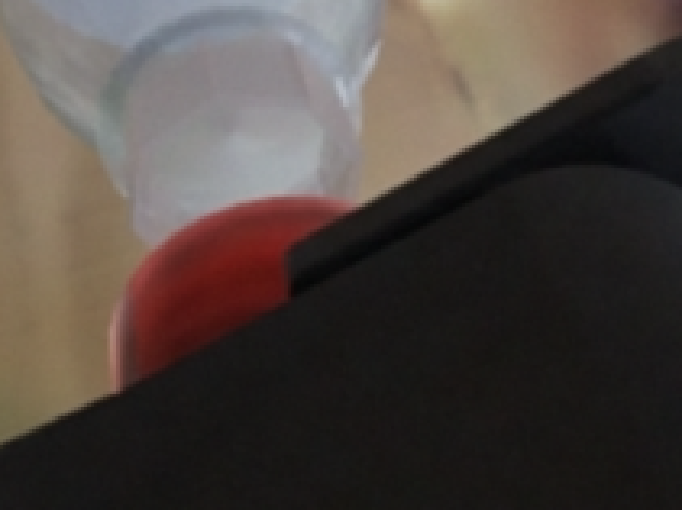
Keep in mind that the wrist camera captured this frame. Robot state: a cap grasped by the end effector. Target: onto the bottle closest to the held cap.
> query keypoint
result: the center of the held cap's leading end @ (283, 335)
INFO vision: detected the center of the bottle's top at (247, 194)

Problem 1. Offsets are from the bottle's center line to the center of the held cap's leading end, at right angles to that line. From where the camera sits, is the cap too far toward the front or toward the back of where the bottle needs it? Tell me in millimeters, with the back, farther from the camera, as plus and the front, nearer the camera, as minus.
-2 mm

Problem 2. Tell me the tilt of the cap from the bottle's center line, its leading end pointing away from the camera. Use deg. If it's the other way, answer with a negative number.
0.0

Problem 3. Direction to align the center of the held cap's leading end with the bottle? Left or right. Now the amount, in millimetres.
0 mm

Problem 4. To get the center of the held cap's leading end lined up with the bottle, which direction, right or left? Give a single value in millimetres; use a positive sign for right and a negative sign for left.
0
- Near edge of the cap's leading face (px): (247, 199)
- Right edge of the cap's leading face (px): (449, 292)
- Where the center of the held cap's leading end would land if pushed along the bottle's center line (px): (242, 179)
